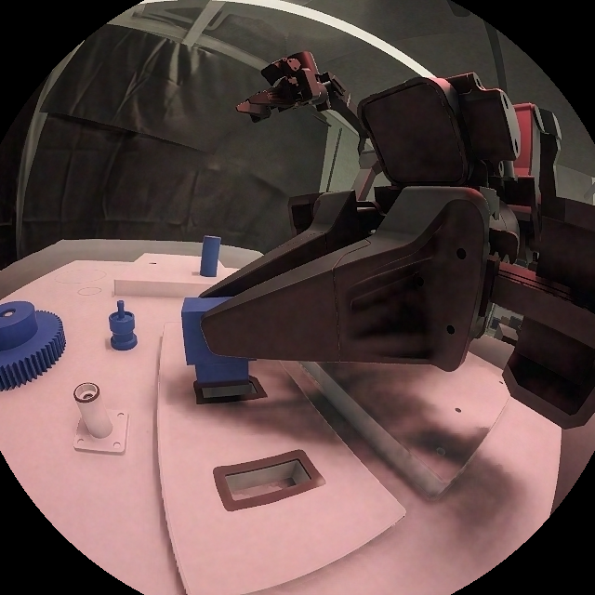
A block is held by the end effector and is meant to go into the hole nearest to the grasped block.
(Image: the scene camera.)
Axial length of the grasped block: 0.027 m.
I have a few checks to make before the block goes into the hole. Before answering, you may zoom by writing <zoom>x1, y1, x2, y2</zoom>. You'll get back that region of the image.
<zoom>150, 250, 310, 410</zoom>
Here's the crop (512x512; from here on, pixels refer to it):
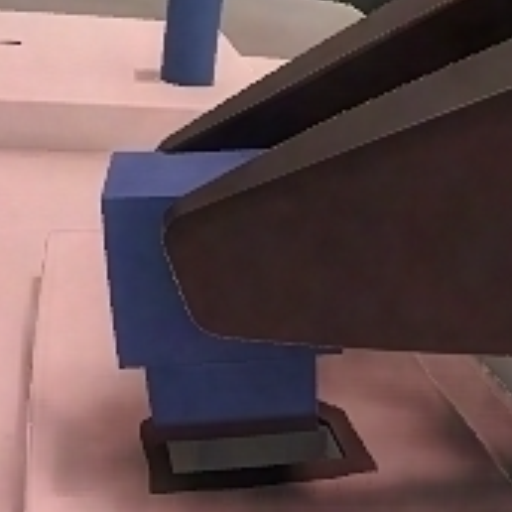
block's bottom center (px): (233, 413)
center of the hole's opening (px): (251, 436)
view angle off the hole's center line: 51°
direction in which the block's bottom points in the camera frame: [-0.09, 0.95, 0.29]
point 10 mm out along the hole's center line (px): (255, 359)
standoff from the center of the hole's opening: 3.2 mm
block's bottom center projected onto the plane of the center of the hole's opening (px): (233, 437)
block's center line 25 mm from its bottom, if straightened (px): (246, 189)
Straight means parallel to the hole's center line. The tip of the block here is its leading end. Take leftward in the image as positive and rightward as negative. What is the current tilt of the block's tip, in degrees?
-5°
